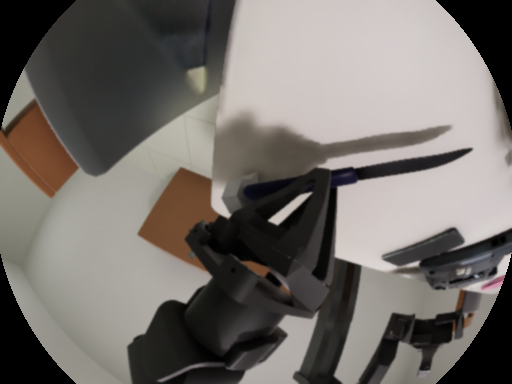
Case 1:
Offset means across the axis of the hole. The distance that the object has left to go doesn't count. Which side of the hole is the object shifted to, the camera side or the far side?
The camera side, 7 mm.
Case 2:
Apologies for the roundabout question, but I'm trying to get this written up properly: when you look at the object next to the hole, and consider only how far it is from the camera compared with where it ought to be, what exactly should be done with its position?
Move it farther from the camera
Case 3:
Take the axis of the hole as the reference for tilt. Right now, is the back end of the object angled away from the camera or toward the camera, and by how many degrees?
Away from the camera, 4 degrees
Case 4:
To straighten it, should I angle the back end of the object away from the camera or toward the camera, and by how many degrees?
Toward the camera, 4 degrees
